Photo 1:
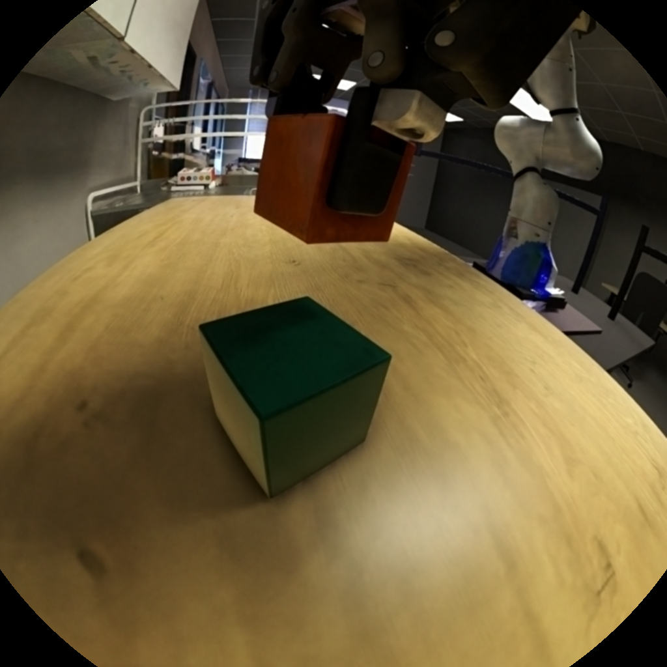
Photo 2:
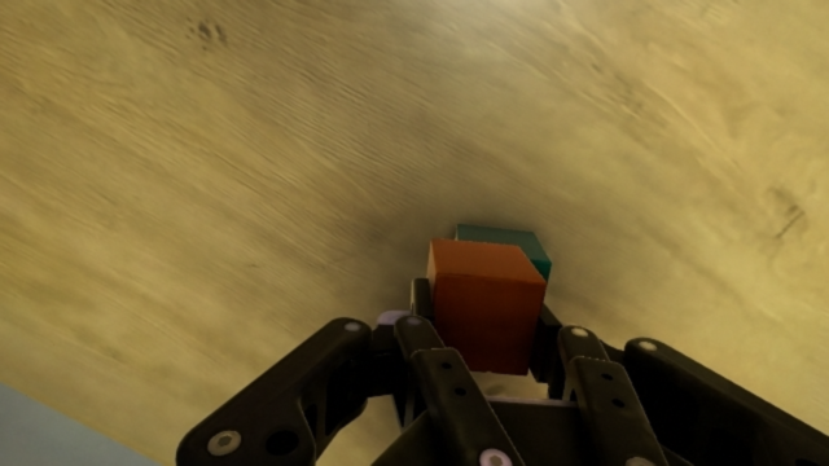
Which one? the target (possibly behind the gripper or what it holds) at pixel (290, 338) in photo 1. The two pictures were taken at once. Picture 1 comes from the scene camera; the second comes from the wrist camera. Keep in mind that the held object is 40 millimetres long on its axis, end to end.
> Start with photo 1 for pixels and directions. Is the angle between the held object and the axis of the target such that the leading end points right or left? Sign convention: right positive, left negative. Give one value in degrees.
-4.7
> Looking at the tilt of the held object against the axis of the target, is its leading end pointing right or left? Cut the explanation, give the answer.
left
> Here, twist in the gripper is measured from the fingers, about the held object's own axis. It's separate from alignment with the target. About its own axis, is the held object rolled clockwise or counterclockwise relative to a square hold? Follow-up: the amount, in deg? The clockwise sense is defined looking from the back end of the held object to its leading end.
0.7° clockwise
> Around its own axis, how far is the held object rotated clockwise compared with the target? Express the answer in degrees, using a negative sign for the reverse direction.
0.1
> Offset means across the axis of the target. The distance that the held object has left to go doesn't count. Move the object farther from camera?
No
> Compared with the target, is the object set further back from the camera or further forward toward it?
Further back
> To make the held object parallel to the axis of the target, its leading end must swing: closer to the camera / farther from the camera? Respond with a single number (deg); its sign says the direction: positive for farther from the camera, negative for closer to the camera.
-2.6
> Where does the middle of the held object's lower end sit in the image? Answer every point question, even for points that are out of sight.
(319, 225)
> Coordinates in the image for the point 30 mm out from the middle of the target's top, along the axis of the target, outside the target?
(296, 252)
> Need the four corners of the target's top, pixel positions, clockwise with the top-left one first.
(196, 323), (308, 294), (394, 354), (260, 419)
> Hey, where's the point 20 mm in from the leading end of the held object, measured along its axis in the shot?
(330, 175)
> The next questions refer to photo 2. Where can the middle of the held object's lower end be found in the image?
(469, 281)
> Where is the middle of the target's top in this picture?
(497, 298)
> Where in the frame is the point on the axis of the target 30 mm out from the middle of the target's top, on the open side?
(504, 328)
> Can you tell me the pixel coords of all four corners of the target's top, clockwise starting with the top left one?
(457, 251), (553, 262), (534, 343), (446, 332)
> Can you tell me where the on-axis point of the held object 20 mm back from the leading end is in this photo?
(475, 301)
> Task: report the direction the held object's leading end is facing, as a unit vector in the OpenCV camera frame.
[0.00, -0.29, 0.96]
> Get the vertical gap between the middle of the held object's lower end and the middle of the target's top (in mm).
32.3
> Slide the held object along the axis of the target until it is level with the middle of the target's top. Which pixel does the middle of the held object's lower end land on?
(466, 255)
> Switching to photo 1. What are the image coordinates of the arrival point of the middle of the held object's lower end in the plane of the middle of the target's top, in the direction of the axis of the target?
(311, 300)
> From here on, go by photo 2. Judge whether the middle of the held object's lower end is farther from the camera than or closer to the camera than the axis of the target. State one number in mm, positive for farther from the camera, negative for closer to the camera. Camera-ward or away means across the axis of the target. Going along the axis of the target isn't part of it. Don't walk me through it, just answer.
-28.3
